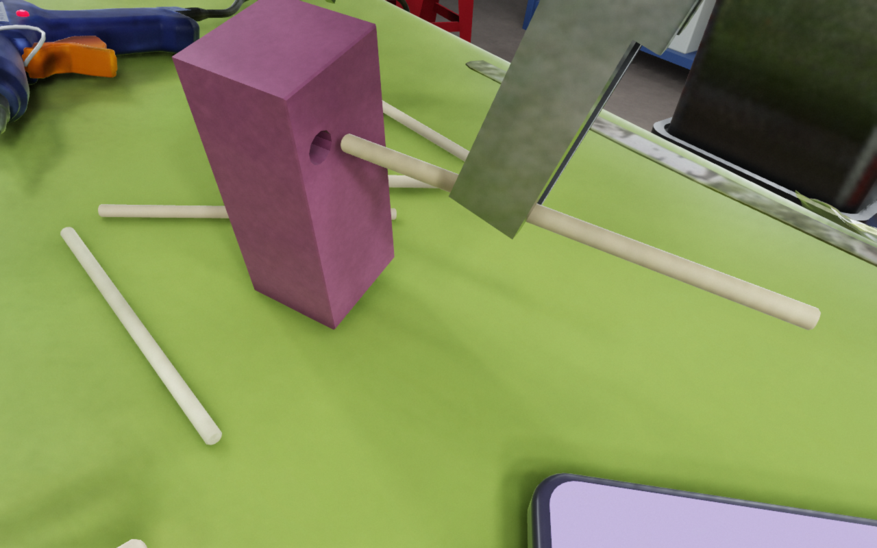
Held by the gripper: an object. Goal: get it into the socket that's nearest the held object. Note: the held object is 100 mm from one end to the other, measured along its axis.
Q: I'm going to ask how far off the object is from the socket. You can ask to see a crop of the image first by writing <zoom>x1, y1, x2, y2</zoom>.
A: <zoom>270, 20, 500, 250</zoom>
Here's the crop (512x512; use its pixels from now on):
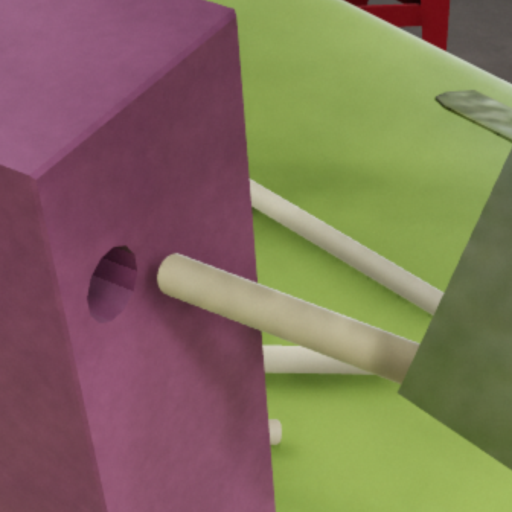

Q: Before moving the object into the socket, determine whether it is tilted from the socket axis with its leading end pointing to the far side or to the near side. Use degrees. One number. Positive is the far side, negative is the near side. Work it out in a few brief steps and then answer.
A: If it were straight, the object would be seen about 59° from end-on
It's seen about 61° from end-on
Its tail end leans 61 - 59 = 2° to the far side, so its leading end points to the near side
Final answer: -2

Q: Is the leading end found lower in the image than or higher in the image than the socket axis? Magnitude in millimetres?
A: 3.1 mm higher

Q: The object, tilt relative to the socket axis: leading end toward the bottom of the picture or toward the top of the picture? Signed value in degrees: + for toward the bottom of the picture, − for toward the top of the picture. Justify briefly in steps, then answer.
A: Leading end at [166, 271]
20 mm back along its center line: [340, 337]
If it were straight, that would be at [338, 338]
The difference has a component of 1.6 px toward the top of the picture
At about 10.55 px/mm, that's 1.6 / 10.55 = 0.2 mm
Its tail end leans asin(0.2 / 20) = 1° that way, so its leading end points toward the bottom of the picture
Final answer: 1

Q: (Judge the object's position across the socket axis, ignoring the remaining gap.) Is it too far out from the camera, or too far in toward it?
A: Too far out from the camera, 2.2 mm.

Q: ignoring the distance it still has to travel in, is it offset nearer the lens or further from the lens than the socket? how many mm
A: further from the lens, 2.2 mm
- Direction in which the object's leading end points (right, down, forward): [-0.88, -0.38, 0.30]
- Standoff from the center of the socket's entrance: 4.0 mm
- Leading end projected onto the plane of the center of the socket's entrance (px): [134, 259]
